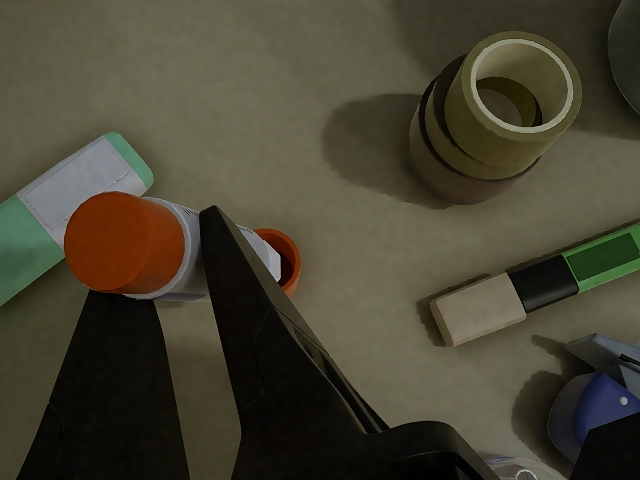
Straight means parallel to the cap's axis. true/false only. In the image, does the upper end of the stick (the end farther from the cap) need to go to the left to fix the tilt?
false

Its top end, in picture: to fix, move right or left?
right

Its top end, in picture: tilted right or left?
left

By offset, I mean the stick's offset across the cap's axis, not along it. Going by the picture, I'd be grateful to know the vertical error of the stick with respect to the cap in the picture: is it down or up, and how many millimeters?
Down, 3.2 mm

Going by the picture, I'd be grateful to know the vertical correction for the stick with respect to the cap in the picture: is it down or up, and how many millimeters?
Up, 3.2 mm

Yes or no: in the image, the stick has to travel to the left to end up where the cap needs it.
No

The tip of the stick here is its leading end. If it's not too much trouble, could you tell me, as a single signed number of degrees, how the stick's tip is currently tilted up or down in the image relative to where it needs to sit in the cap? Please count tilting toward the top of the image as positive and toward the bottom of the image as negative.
+10°
